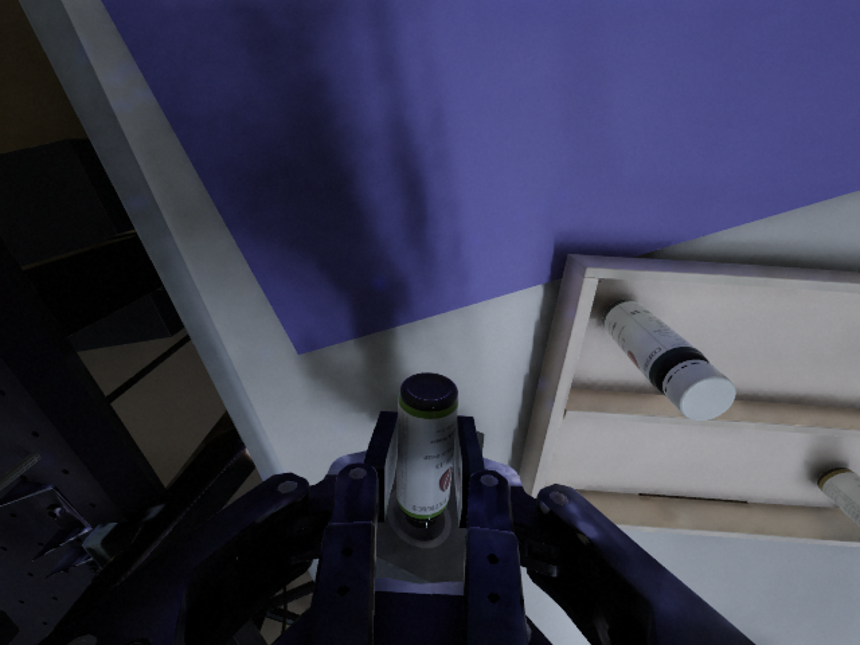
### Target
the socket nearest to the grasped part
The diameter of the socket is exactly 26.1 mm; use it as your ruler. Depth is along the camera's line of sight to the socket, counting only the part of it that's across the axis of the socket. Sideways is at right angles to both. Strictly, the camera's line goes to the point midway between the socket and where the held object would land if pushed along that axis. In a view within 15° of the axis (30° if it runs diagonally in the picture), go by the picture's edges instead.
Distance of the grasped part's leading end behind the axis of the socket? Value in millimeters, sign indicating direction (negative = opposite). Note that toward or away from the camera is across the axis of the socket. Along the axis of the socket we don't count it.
-1.9
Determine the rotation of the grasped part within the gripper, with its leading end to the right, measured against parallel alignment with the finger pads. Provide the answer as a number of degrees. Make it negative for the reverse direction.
-1
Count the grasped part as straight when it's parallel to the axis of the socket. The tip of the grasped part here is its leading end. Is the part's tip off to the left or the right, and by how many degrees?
The right, 17°
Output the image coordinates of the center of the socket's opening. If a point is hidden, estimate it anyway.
(419, 514)
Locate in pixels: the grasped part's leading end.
(421, 512)
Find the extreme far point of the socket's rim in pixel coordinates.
(429, 495)
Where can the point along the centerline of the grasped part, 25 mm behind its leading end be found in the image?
(424, 472)
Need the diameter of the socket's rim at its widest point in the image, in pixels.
57
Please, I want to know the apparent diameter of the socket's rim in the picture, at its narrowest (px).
45
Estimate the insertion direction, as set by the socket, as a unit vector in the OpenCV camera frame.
[-0.35, 0.84, 0.41]
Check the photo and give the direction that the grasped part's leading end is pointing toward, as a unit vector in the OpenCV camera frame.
[-0.05, 0.90, 0.42]
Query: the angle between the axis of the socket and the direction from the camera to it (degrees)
41
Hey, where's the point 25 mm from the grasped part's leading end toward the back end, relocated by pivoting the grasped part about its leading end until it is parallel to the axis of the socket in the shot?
(441, 476)
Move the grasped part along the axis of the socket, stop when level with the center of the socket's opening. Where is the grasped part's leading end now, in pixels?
(419, 517)
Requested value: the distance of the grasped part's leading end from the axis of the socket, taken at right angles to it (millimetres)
2.0
